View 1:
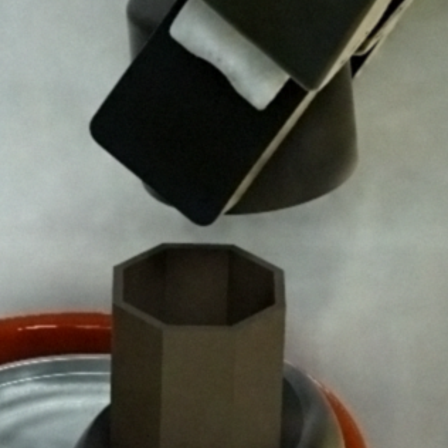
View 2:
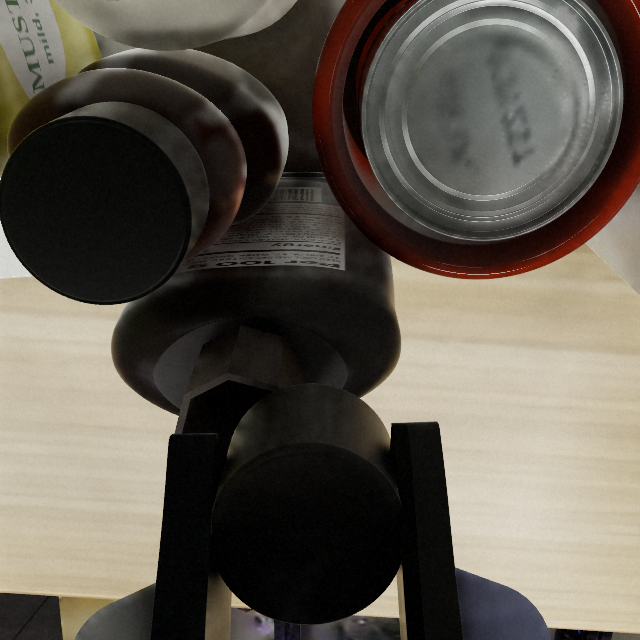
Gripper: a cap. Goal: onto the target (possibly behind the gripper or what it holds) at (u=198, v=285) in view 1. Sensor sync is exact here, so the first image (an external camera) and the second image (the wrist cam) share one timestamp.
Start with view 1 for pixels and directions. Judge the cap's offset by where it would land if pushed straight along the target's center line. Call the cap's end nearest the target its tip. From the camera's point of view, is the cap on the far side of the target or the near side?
The far side
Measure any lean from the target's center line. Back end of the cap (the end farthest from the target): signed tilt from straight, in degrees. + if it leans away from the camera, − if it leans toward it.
4.6°
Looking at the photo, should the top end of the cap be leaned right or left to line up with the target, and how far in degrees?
Right, 7.7°
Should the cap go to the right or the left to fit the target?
It should go to the left.
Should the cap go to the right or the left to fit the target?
It should go to the left.
